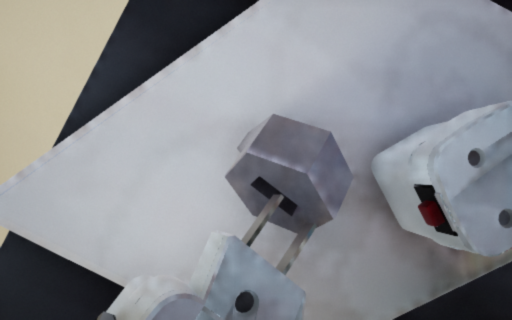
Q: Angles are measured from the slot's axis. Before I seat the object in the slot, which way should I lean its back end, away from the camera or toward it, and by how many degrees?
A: Toward the camera, by 17 degrees.
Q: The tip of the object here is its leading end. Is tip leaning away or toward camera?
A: toward
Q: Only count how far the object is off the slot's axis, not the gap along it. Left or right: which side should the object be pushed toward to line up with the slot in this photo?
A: left
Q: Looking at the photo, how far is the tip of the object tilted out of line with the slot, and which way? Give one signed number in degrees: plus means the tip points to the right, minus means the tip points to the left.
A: 5°
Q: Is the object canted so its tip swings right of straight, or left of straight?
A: Right
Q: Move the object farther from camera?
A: Yes
